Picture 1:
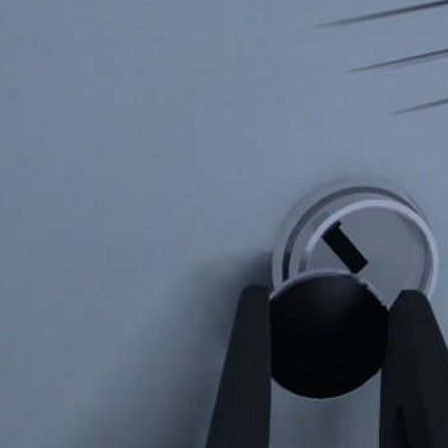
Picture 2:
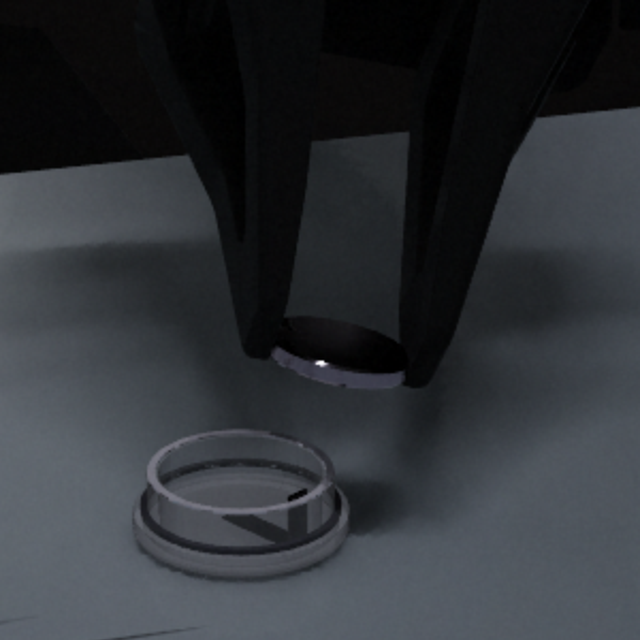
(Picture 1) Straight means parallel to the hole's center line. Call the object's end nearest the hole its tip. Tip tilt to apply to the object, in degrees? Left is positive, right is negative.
+12°
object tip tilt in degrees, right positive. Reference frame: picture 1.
12
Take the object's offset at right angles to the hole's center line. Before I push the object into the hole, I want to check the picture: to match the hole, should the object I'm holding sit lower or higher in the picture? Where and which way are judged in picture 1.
higher
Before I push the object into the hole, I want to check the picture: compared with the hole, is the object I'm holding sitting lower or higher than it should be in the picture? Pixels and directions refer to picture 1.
lower
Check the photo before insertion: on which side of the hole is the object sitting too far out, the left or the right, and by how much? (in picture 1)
The left, 13.2 mm
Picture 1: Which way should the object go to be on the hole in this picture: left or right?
right
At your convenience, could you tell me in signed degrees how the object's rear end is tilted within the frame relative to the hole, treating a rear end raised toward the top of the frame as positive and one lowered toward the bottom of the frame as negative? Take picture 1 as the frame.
-3°
